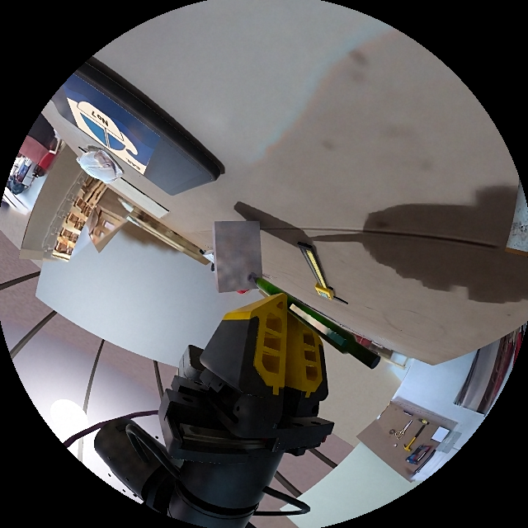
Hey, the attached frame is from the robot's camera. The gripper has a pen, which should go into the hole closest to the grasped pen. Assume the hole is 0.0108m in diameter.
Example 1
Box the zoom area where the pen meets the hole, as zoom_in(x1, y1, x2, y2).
zoom_in(210, 220, 310, 320)
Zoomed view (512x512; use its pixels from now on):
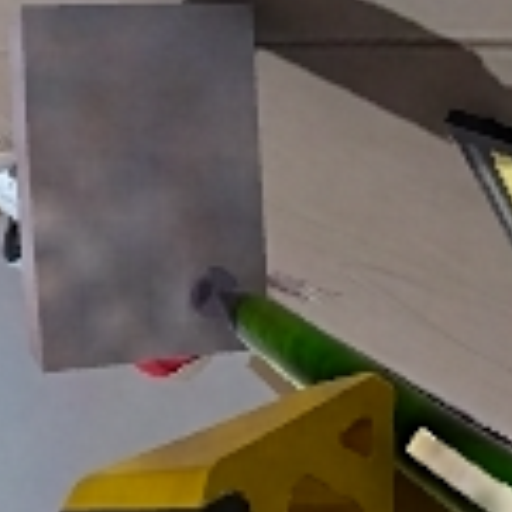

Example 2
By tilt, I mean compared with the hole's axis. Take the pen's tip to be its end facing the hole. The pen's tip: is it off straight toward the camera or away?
Toward, by 3°.

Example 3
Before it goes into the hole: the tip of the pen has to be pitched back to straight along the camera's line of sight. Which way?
Away from the lens

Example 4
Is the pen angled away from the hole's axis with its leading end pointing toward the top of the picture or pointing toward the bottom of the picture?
Up

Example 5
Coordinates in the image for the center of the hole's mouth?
(214, 293)

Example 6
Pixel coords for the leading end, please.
(222, 294)

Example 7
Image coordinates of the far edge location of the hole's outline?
(238, 300)

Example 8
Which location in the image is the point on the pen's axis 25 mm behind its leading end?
(265, 326)

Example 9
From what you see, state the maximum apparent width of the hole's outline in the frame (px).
53

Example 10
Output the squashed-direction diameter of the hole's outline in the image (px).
50

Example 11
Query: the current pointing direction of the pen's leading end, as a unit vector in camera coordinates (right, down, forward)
[-0.36, -0.16, 0.92]

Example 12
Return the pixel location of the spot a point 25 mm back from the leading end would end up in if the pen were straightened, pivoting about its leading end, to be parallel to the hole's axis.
(265, 308)

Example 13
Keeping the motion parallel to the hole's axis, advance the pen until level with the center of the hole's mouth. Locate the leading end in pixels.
(214, 291)

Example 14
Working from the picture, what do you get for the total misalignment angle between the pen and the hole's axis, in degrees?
7
